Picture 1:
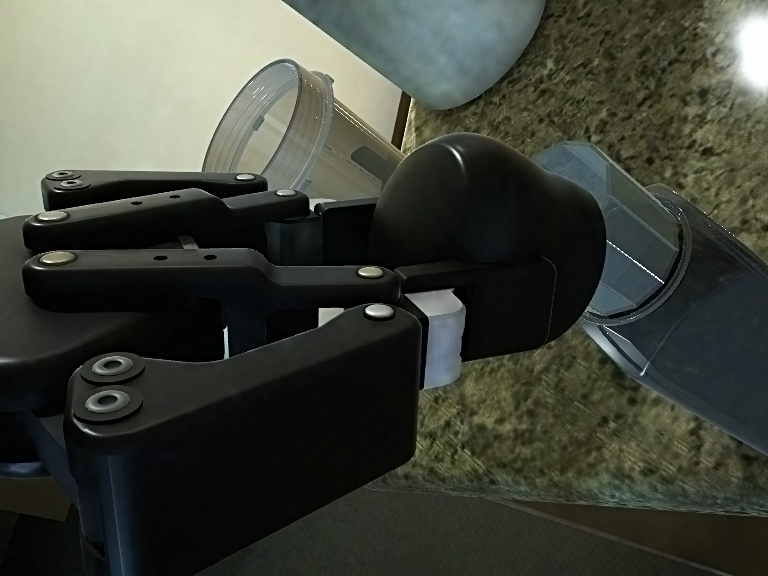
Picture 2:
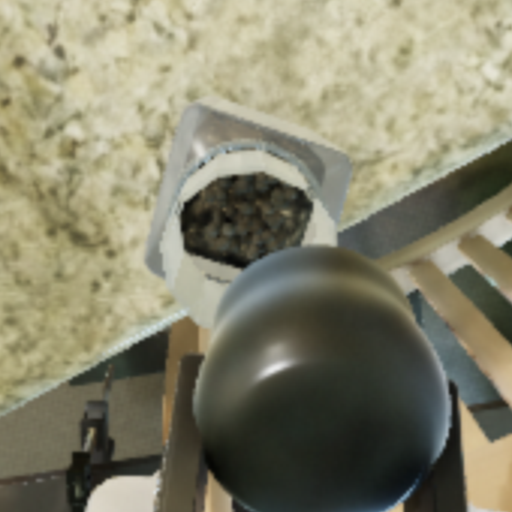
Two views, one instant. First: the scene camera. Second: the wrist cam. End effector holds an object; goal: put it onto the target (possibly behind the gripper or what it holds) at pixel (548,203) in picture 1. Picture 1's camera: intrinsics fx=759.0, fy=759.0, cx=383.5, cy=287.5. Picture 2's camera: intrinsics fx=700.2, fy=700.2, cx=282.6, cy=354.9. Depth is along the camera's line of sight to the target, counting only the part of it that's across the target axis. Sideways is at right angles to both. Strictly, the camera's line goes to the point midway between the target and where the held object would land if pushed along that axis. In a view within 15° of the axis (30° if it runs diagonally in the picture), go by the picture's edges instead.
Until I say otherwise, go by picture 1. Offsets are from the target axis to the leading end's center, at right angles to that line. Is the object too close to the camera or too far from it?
Too close
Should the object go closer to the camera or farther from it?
Farther
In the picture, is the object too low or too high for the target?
It's too low in the picture.
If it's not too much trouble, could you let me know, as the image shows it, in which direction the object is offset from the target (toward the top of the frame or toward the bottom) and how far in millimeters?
Toward the bottom of the frame, 15 mm
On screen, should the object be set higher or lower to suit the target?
higher
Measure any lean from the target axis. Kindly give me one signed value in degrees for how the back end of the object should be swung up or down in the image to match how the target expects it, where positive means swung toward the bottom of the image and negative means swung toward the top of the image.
-10°
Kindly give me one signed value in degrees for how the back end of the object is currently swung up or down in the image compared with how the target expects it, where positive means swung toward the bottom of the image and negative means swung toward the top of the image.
+10°
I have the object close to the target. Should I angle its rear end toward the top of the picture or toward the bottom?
Top
